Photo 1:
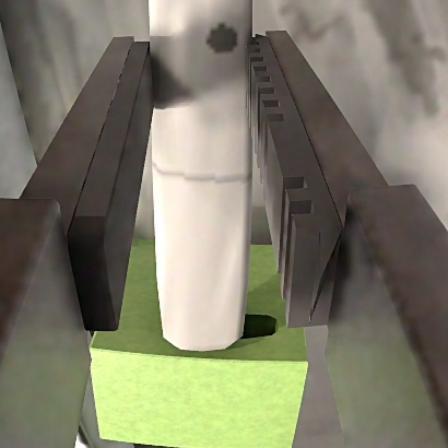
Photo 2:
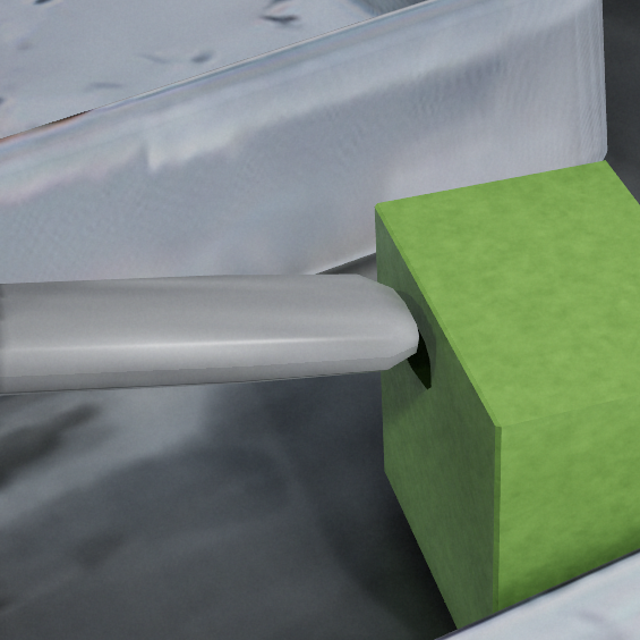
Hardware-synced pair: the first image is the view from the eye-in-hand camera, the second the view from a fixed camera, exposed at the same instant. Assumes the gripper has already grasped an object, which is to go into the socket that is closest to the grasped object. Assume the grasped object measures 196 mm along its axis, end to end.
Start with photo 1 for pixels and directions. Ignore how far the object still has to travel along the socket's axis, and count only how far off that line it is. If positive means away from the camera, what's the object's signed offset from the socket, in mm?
-11.2 mm
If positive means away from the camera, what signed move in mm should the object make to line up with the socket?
+11.2 mm
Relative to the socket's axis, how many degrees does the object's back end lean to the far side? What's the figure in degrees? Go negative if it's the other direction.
-12
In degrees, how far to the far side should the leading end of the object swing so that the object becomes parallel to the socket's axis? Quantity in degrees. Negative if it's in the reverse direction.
-12
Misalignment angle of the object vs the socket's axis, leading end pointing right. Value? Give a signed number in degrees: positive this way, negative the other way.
0
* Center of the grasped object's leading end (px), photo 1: (202,344)
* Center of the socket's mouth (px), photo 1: (240,326)
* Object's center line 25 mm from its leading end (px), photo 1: (203,279)
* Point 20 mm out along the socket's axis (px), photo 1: (244,267)
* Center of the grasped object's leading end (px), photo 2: (408,320)
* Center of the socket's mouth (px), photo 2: (409,339)
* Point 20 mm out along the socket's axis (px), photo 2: (283,366)
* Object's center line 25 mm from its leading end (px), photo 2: (240,327)
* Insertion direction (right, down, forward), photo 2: [0.92, -0.20, 0.33]
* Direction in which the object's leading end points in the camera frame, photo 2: [0.90, -0.04, 0.44]
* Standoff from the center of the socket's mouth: 3.0 mm
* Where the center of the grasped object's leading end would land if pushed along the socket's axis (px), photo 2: (428,316)
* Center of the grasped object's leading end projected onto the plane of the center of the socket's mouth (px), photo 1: (202,352)
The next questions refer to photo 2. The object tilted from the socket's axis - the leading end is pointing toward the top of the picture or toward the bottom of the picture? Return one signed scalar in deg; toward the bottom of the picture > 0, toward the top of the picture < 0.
9
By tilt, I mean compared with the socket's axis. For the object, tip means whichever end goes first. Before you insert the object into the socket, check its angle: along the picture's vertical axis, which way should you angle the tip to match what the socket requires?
Up
